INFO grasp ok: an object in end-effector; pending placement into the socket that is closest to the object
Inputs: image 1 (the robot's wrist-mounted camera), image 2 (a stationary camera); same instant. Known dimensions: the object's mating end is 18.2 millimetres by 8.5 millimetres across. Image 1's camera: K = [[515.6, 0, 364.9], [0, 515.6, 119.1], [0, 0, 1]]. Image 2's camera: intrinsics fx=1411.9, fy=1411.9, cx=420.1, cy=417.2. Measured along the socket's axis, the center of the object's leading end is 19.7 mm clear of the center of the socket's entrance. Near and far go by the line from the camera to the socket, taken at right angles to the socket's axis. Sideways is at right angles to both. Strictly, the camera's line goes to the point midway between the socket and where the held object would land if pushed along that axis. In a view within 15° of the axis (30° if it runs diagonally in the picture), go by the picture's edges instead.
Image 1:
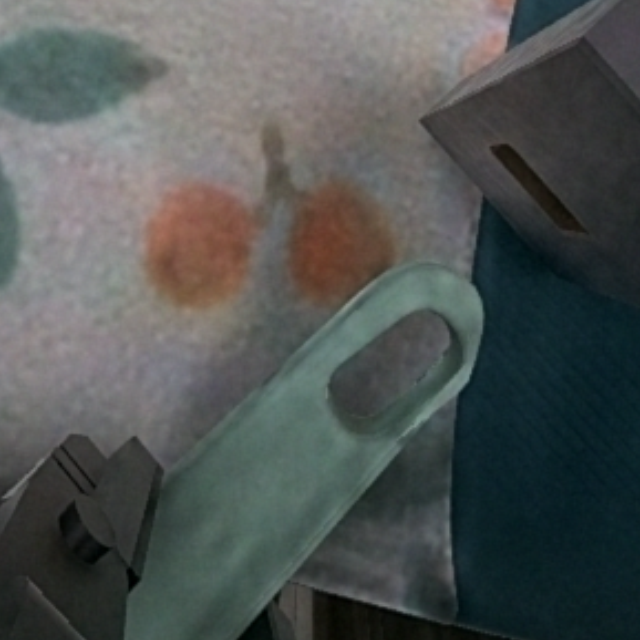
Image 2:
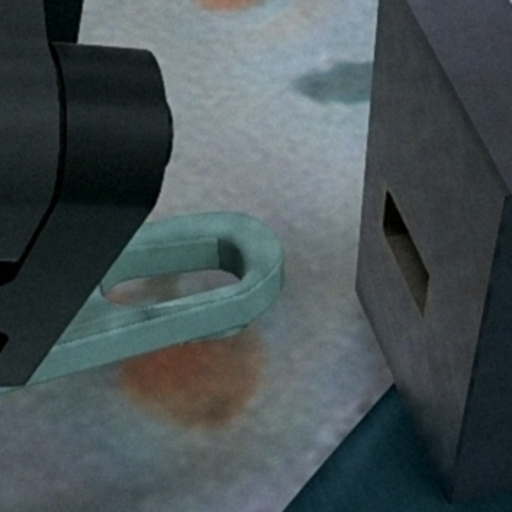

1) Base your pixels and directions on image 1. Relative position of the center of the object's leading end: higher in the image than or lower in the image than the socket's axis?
Lower

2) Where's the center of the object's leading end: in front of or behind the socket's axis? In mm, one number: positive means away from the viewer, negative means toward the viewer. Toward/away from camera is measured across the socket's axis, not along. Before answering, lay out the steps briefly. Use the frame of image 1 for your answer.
Image 1: leading end at (464, 277), socket at (535, 188)
Image 2: leading end at (282, 254), socket at (404, 251)
Let g be the gap along the axis, d the offset away from image 1's camera, and s the offset downward in image 1
s ≈ 2.0 mm
In image 1 it looks 17.3 mm out along the axis: 0.95 g + 0.31 d = 17.3
In image 2 it looks -3.0 mm across the axis (down is positive): 0.87 d + 0.49 s = -3.0
Solving: g = 19.7 mm, d = -4.6 mm
Final answer: -4.6

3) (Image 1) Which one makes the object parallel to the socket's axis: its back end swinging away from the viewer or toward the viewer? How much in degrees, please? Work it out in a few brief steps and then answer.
Leading end at (464, 277)
50 mm back along its center line: (211, 533)
If it were straight, that would be at (207, 536)
The difference has a component of 5.3 px away from the viewer
At about 3.97 px/mm, that's 5.3 / 3.97 = 1.3 mm
Its back end leans asin(1.3 / 50) = 1° that way, so its leading end points toward the viewer
Final answer: Toward, 1 degree

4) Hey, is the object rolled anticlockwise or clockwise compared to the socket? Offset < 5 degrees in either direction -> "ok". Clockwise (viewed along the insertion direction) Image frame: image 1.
ok
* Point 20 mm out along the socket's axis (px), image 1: (452, 271)
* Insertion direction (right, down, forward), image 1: [0.74, -0.65, 0.17]
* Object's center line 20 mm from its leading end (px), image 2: (147, 284)
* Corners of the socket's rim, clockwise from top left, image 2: (386, 184), (429, 275), (423, 319), (382, 229)
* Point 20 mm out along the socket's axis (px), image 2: (279, 276)
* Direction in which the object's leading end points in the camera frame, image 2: [0.94, -0.24, 0.26]
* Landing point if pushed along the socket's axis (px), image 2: (408, 230)
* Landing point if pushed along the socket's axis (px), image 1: (551, 190)
